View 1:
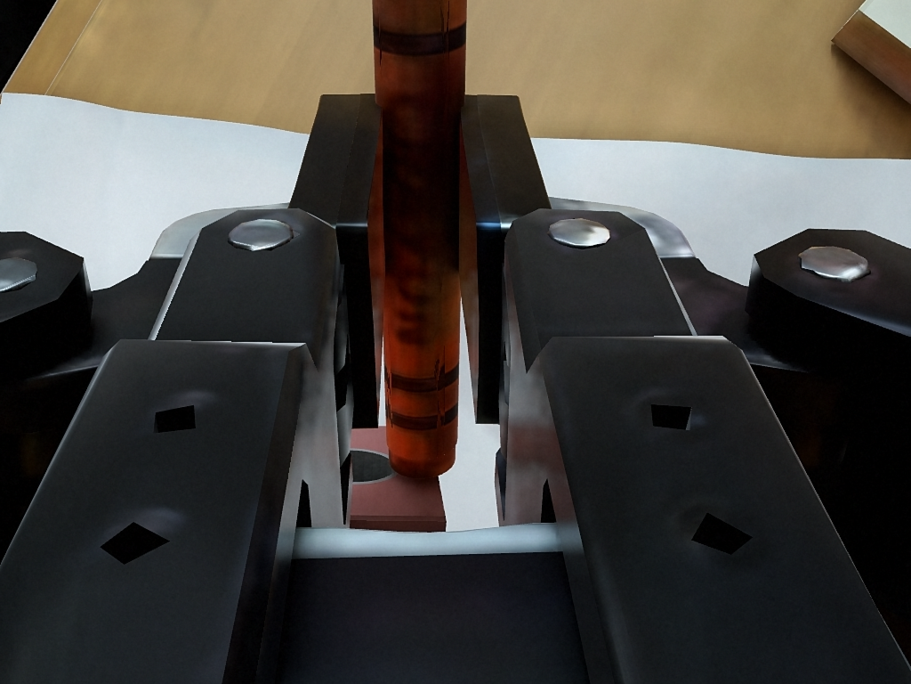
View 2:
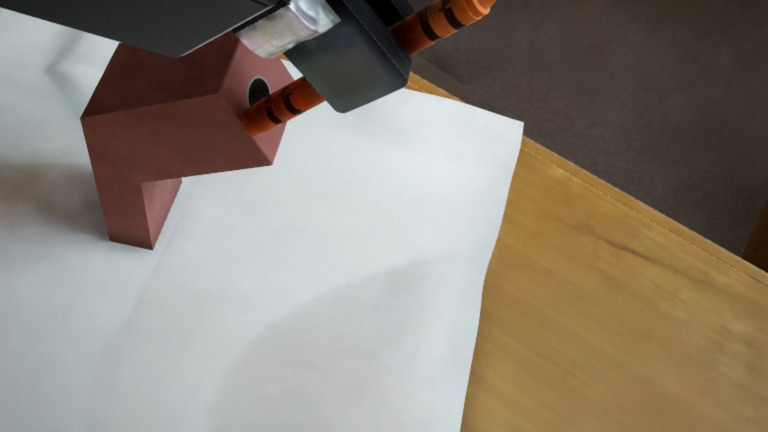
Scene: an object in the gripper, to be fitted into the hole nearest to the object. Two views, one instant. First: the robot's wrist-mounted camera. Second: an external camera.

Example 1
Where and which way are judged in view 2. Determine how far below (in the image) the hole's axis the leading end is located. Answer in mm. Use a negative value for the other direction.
6.2

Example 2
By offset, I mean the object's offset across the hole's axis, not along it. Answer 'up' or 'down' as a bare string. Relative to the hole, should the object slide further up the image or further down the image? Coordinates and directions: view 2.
up

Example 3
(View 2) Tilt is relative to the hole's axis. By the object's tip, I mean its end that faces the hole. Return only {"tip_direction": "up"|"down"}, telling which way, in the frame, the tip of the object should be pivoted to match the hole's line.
{"tip_direction": "up"}

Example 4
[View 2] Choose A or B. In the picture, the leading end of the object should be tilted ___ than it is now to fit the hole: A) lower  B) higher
B

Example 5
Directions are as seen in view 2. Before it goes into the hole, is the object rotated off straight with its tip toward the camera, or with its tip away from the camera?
It's rotated with its tip away from the camera.

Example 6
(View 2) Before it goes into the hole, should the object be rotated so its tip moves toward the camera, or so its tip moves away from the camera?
It should be rotated so its tip moves toward the camera.

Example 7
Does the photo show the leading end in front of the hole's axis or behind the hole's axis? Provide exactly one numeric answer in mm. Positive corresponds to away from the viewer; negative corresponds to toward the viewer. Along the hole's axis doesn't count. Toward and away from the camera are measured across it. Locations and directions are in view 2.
-7.8
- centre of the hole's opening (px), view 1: (352, 465)
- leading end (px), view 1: (422, 462)
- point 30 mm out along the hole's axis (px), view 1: (359, 261)
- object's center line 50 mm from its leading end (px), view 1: (419, 137)
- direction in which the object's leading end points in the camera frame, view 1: [-0.01, 0.81, 0.58]
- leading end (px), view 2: (251, 122)
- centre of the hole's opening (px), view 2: (259, 98)
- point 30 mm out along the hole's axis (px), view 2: (354, 81)
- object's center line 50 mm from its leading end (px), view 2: (393, 44)
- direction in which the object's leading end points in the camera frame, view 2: [-0.76, 0.32, 0.56]
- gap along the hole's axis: 1.0 mm
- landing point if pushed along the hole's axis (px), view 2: (248, 123)
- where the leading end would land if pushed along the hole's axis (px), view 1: (421, 468)
